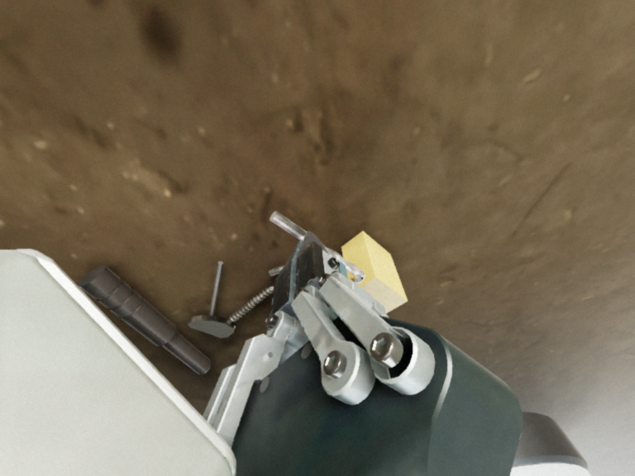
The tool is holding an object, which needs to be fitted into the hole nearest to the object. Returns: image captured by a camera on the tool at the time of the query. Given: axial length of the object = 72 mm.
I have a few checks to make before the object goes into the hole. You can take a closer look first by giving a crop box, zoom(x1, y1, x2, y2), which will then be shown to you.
zoom(310, 200, 410, 300)
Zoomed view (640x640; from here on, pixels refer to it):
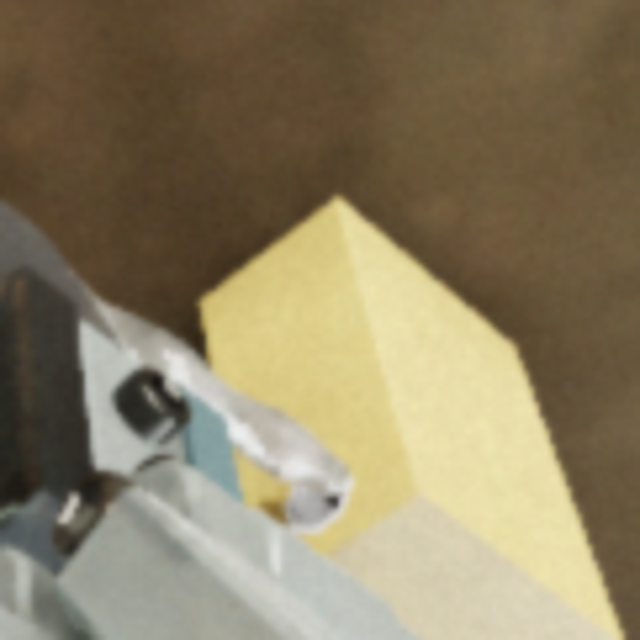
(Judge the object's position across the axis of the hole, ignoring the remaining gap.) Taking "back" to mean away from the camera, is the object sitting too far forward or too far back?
too far forward
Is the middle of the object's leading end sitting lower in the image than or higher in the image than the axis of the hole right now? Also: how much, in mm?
Higher, 2.1 mm
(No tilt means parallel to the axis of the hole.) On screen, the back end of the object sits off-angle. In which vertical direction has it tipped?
Down
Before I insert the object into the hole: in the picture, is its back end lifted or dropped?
Dropped
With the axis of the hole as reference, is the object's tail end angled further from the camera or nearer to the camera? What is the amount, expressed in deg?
Further, 1°
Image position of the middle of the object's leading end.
(328, 478)
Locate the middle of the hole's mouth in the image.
(317, 496)
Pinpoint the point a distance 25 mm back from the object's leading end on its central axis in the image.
(155, 363)
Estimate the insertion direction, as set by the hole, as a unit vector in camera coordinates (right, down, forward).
[0.71, 0.52, 0.48]
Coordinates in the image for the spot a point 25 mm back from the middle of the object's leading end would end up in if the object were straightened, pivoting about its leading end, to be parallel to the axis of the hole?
(162, 357)
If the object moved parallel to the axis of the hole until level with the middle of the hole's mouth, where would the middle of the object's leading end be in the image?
(340, 487)
